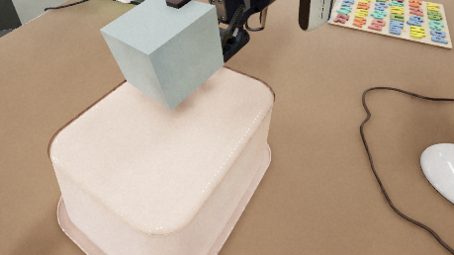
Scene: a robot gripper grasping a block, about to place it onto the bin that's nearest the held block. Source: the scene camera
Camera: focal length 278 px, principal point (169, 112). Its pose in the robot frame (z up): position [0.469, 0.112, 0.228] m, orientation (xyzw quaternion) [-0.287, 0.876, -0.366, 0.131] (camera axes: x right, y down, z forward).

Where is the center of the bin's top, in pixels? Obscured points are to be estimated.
(170, 115)

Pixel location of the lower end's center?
(173, 74)

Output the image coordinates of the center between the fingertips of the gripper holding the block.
(175, 41)

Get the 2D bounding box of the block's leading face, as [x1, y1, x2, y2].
[127, 44, 224, 111]

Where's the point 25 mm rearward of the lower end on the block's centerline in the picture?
(168, 58)

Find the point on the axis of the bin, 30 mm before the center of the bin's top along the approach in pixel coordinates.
(170, 98)

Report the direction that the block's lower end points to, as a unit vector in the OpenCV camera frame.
[0.27, 0.64, 0.72]

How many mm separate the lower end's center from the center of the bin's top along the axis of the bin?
42.1 mm

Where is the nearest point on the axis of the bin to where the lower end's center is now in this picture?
(170, 90)

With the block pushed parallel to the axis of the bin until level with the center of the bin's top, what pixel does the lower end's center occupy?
(174, 99)

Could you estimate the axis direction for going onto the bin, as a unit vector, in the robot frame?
[0.00, 0.00, -1.00]

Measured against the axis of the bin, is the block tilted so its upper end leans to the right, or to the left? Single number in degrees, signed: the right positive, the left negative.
-14.6

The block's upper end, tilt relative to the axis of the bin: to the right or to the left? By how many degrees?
left, 14.6°

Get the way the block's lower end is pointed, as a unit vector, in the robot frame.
[-0.16, -0.20, -0.97]

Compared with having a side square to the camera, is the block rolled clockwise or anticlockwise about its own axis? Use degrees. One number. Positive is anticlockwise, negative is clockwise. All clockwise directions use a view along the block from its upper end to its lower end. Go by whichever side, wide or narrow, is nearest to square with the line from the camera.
29.8

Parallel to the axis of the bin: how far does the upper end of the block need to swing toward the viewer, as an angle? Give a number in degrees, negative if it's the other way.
-3.8

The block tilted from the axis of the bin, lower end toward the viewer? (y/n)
no

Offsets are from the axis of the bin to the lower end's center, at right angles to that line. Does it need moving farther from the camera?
No.

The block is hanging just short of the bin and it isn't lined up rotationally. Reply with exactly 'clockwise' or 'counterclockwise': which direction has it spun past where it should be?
clockwise
